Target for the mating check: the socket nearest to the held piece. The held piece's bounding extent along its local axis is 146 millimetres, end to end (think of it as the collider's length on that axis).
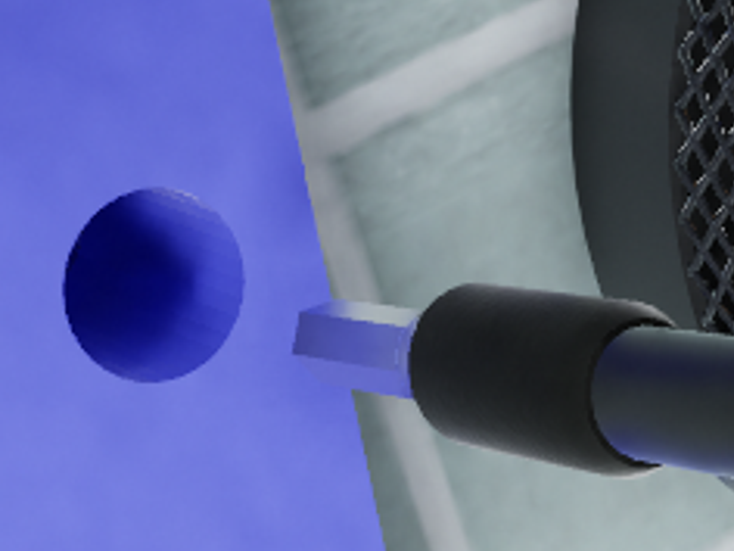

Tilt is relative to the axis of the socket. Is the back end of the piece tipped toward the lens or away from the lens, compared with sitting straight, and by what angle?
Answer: Toward the lens, 4.8°
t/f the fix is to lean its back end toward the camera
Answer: false
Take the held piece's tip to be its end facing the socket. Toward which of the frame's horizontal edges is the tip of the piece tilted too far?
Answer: Toward the bottom edge
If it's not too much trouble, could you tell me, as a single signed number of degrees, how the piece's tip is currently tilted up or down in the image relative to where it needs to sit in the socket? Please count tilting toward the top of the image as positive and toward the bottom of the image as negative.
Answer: -6.0°
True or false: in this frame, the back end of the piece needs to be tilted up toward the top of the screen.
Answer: False
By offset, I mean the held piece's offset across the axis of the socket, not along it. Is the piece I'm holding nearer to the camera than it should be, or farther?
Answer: It's farther than it should be.
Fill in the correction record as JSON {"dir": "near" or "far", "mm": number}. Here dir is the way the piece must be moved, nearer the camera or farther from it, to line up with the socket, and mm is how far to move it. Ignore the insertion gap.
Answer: {"dir": "near", "mm": 5.1}
